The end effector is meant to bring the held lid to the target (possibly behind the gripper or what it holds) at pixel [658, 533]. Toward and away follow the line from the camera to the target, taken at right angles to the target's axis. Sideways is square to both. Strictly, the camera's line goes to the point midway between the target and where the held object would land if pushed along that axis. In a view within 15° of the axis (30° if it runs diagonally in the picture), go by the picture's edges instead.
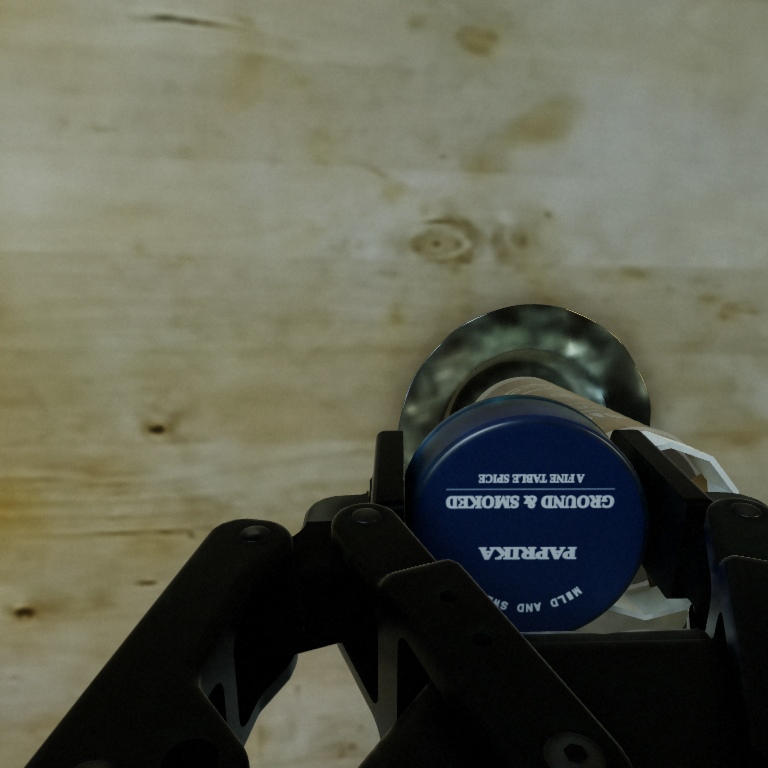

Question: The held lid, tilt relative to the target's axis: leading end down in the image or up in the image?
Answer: Up
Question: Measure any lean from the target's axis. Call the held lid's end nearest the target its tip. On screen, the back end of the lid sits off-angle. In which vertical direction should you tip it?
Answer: Up
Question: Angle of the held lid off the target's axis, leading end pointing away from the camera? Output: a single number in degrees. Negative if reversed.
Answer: 4
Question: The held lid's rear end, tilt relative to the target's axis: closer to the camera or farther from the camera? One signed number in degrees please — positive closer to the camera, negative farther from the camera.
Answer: 4
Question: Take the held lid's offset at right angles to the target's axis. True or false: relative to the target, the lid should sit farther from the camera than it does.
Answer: True
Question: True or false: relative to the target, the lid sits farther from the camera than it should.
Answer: False
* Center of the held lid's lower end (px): (513, 504)
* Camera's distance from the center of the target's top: 18.8 cm
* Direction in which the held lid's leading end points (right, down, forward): [-0.01, -0.22, 0.97]
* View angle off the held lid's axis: 25 degrees
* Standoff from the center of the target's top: 4.8 mm
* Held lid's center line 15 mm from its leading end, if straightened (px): (537, 528)
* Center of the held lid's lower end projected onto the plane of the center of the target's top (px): (506, 497)
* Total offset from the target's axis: 40.8 mm
